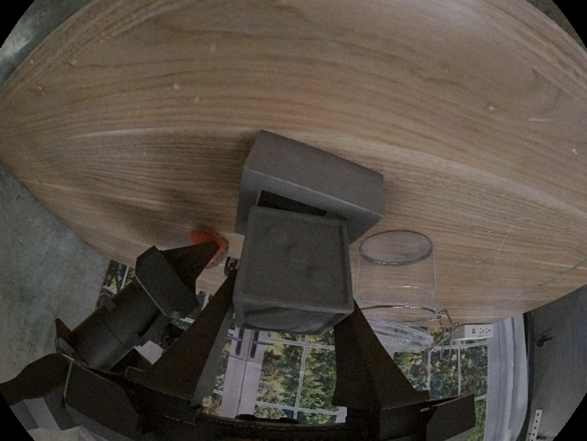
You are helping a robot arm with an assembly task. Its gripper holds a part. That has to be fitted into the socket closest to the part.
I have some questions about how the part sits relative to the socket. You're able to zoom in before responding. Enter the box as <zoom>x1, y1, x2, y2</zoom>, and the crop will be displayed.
<zoom>200, 160, 400, 360</zoom>
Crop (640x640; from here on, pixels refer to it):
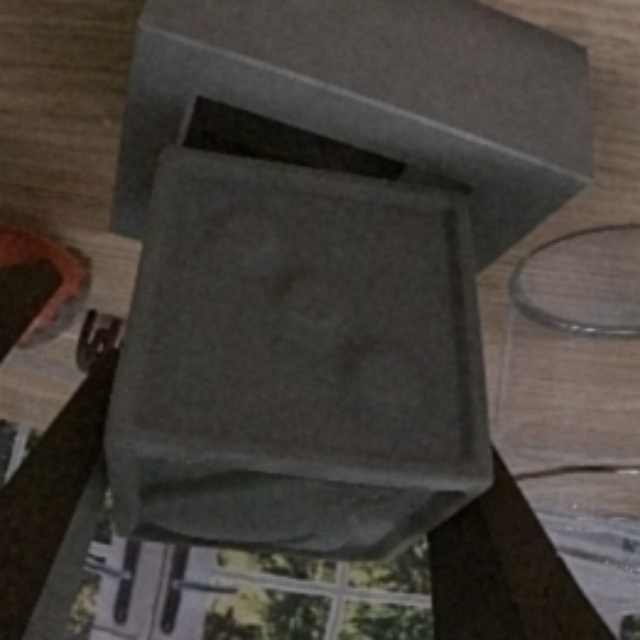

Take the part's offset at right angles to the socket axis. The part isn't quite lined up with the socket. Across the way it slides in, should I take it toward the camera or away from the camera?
away

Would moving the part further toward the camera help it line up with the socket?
No

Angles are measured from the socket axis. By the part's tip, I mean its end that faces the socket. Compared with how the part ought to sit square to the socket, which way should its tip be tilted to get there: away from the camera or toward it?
Toward it

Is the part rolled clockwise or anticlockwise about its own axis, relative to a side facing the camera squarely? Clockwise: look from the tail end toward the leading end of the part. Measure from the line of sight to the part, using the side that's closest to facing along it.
Clockwise

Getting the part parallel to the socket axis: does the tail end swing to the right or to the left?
Left

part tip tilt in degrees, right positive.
-7

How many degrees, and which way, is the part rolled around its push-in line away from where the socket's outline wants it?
6° counterclockwise.

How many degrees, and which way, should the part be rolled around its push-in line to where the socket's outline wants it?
6° clockwise.
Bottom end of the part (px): [291, 255]
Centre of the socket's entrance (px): [296, 209]
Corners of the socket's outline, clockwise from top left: [189, 92], [476, 187], [371, 292], [155, 226]
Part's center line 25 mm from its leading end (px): [284, 366]
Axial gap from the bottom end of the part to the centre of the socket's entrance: 12.1 mm
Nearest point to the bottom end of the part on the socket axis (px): [284, 259]
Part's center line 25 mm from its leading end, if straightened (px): [265, 372]
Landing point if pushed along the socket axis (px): [302, 204]
